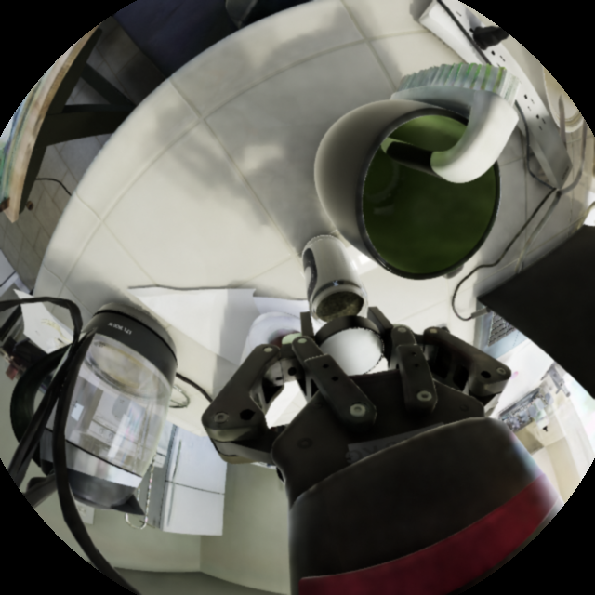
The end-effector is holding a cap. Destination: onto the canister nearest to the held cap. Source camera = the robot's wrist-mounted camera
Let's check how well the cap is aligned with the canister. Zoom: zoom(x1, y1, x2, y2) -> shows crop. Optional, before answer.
zoom(270, 230, 400, 360)
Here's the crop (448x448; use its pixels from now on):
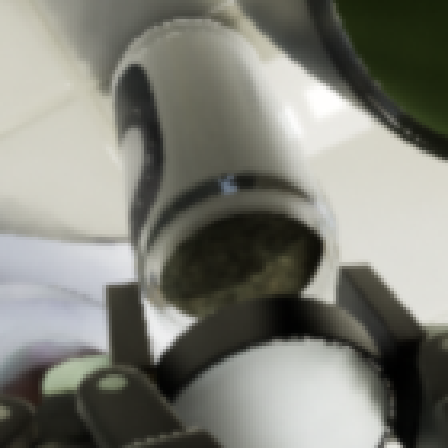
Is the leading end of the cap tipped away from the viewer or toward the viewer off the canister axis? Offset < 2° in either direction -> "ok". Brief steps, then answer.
If it were straight, the cap would be seen about 52° from end-on
It's seen about 43° from end-on
Its rear end leans 52 - 43 = 9° toward the viewer, so its leading end points away from the viewer
=> away
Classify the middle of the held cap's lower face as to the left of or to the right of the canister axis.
left
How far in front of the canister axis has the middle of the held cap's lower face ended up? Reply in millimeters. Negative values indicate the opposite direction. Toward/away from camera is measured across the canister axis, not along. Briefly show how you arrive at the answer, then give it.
Leading end at [263, 394], canister at [241, 265]
Gap along the axis ≈ 28.4 mm
Pushed straight on, it lands at [237, 291]
Its miss has a component of 23.7 px away from the viewer
Scale that way ≈ 3.5 px/mm
Offset = 23.7 / 3.5 = 6.8 mm
=> -6.8
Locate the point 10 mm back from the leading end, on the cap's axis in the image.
[274, 430]
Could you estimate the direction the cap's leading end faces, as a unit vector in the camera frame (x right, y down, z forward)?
[-0.04, -0.48, 0.87]
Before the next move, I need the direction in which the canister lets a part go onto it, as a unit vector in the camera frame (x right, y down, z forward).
[-0.05, -0.62, 0.78]
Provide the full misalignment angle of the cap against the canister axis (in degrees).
9
